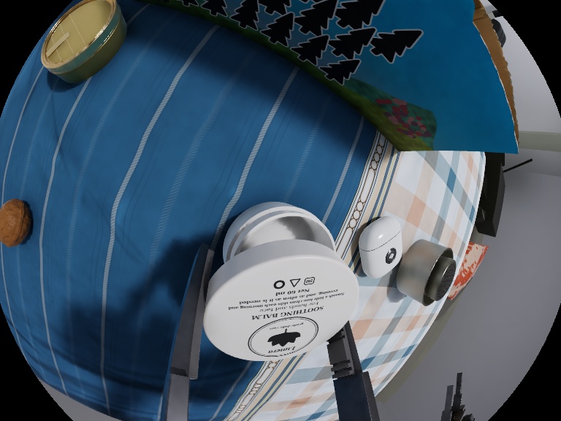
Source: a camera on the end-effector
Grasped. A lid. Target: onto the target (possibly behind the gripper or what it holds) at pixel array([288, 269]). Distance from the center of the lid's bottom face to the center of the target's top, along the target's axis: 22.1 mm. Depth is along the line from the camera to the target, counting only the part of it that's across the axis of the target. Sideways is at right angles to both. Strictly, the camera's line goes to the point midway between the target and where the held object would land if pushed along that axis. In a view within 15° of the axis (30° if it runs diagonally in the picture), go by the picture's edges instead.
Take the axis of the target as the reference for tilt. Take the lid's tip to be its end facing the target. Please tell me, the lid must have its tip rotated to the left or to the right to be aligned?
To the left.
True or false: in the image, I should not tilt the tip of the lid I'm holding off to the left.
False
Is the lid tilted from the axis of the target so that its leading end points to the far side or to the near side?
Near side
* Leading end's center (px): [280, 304]
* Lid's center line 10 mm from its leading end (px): [286, 320]
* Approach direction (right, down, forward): [-0.34, -0.16, 0.93]
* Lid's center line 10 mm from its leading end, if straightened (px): [288, 316]
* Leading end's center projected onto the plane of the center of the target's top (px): [266, 281]
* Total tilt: 12°
